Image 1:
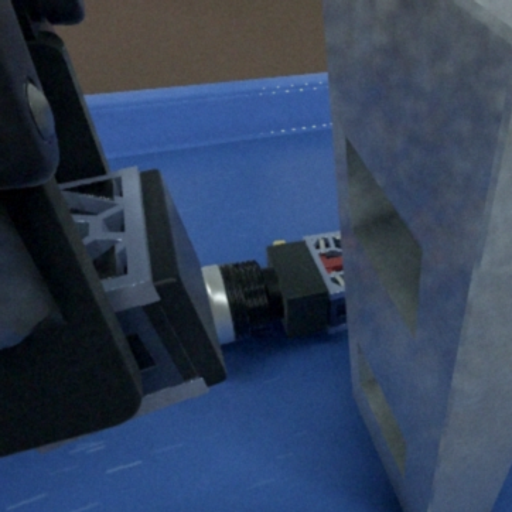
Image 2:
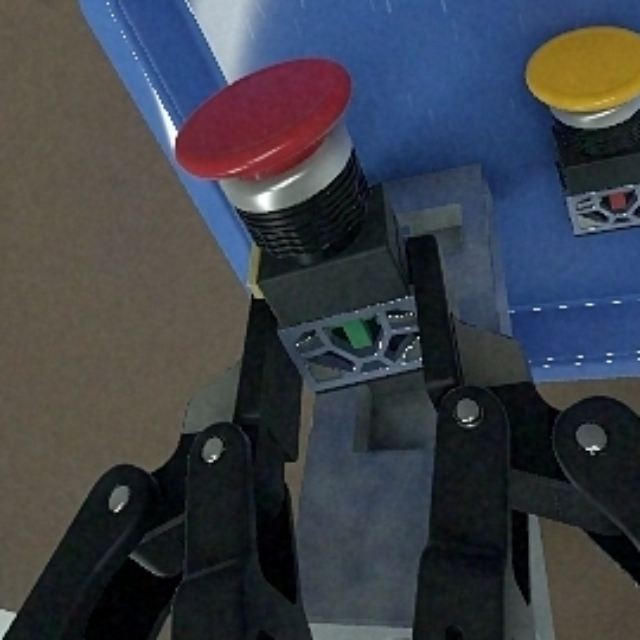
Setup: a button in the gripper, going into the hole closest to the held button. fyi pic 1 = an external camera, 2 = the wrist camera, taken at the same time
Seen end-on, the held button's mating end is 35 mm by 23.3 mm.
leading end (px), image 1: (192, 268)
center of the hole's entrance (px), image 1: (379, 236)
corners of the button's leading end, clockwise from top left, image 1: (158, 165), (200, 262), (229, 382), (179, 277)
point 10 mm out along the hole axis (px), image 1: (329, 249)
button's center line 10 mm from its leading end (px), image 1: (126, 287)
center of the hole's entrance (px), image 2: (413, 406)
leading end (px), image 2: (379, 344)
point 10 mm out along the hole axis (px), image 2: (402, 386)
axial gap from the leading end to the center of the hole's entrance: 33.1 mm
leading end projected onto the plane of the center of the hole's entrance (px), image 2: (417, 415)
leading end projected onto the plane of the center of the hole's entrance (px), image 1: (377, 222)

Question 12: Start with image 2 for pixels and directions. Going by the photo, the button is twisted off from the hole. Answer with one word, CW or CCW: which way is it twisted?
CCW

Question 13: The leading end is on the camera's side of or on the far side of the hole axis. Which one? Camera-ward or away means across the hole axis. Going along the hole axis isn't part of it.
camera's side

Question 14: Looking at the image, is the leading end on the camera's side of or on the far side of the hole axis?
camera's side

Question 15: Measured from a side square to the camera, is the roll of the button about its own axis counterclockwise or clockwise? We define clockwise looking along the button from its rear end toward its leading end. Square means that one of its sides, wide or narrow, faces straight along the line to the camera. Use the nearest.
clockwise

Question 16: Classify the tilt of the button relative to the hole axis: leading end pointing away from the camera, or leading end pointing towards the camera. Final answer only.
towards

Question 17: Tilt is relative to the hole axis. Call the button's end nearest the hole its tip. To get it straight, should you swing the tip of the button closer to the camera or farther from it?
farther
